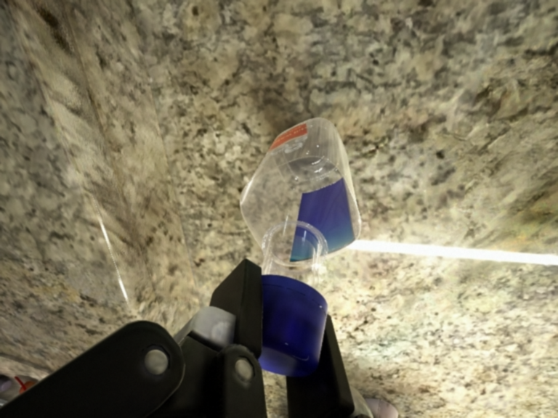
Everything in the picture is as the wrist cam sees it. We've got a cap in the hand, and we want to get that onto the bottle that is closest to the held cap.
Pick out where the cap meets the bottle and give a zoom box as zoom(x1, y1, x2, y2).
zoom(190, 198, 410, 418)
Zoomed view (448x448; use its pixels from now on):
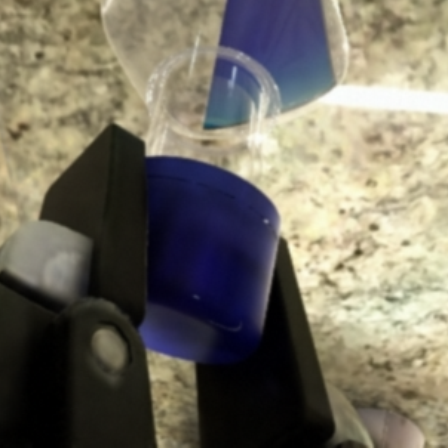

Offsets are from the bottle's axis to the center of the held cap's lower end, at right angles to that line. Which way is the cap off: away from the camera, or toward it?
toward

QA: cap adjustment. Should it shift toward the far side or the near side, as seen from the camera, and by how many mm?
Far side, 3.8 mm

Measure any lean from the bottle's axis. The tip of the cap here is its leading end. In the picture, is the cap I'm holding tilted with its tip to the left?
No

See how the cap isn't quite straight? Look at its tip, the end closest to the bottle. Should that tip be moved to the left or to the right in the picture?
Left

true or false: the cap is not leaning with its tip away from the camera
true

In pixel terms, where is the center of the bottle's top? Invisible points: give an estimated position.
(201, 163)

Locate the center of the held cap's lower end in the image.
(195, 204)

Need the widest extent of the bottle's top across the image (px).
122

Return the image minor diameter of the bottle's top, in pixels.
91

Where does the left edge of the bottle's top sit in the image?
(141, 152)

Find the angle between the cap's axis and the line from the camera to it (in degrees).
64

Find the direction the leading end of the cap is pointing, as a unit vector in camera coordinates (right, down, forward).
[0.27, -0.69, 0.68]

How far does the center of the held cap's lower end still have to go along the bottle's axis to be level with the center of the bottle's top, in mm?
14.7 mm

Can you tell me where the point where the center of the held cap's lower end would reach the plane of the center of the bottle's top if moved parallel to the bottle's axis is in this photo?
(204, 150)

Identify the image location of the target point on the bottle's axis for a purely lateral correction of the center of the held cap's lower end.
(191, 218)

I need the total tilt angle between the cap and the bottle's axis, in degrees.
18
